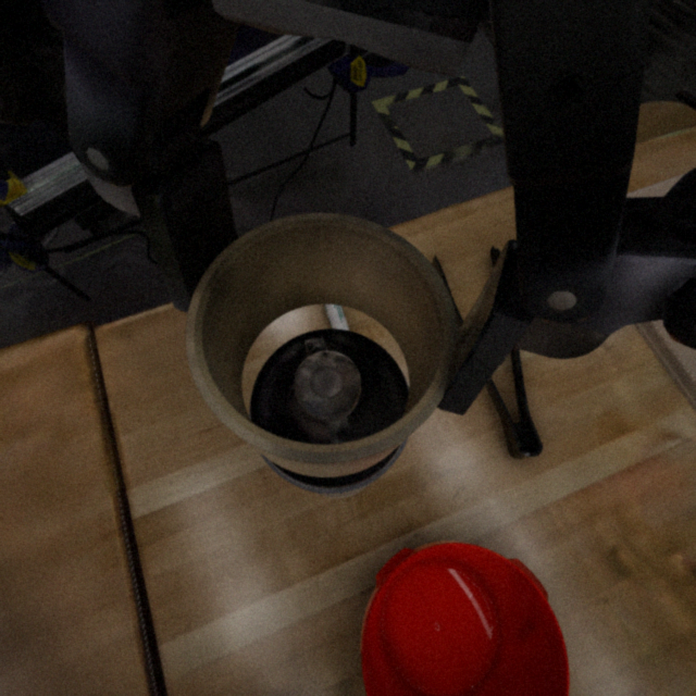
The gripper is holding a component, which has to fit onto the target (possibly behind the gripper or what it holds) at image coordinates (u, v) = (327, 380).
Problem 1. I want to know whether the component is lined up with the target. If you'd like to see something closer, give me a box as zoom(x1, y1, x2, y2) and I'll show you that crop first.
zoom(110, 210, 450, 550)
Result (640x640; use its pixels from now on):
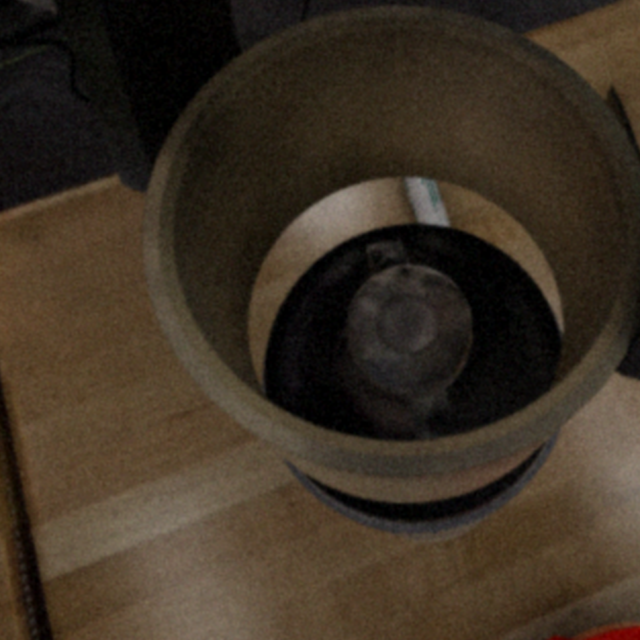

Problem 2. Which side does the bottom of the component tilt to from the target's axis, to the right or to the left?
Left

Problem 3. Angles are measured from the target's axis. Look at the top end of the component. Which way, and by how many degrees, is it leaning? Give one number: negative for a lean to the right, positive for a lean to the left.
-2.4°

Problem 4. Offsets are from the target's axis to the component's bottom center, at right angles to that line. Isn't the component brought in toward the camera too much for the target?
Yes
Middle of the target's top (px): (408, 321)
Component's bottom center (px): (407, 317)
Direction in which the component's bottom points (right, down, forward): [-0.04, 0.36, 0.93]
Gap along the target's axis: 5 mm
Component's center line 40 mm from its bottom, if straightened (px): (392, 231)
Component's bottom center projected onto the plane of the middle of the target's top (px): (408, 324)
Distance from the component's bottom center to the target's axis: 1 mm
